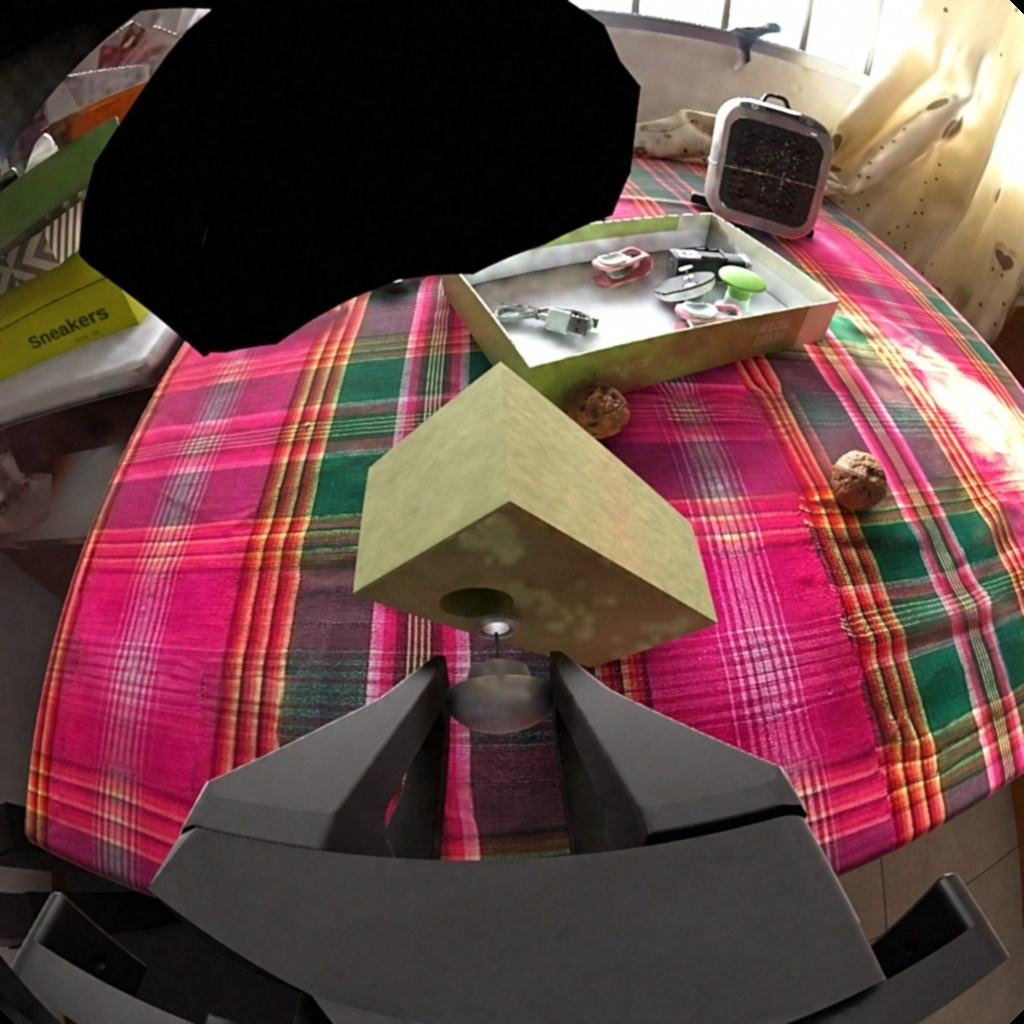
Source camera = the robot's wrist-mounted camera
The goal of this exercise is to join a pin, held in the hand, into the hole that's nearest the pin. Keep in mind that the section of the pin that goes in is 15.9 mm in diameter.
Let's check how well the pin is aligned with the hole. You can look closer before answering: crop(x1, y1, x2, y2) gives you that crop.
crop(340, 550, 600, 810)
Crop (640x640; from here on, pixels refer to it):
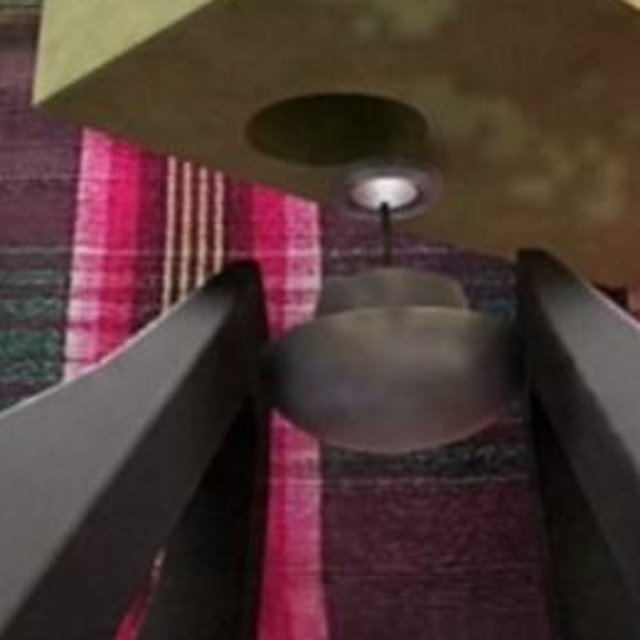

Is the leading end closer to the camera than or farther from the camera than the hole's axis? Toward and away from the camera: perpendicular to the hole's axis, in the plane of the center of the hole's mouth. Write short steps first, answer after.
Leading end at (383, 175), hole at (336, 132)
Gap along the axis ≈ 2.6 mm
Pushed straight in, it lands at (382, 153)
Its miss has a component of 22.6 px farther from the camera
Scale that way ≈ 3.66 px/mm
Offset = 22.6 / 3.66 = 6.2 mm
Answer: farther

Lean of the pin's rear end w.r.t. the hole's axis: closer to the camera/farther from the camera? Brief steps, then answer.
If it were straight, the pin would be seen about 68° from end-on
It's seen about 64° from end-on
Its rear end leans 68 - 64 = 4° closer to the camera, so its leading end points farther from the camera
Answer: closer

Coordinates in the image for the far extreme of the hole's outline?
(339, 166)

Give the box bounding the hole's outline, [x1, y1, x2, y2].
[244, 92, 428, 167]

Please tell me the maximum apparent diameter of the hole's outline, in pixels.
184 px

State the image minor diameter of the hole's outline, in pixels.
74 px

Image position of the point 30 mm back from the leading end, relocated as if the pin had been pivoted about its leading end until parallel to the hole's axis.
(397, 448)
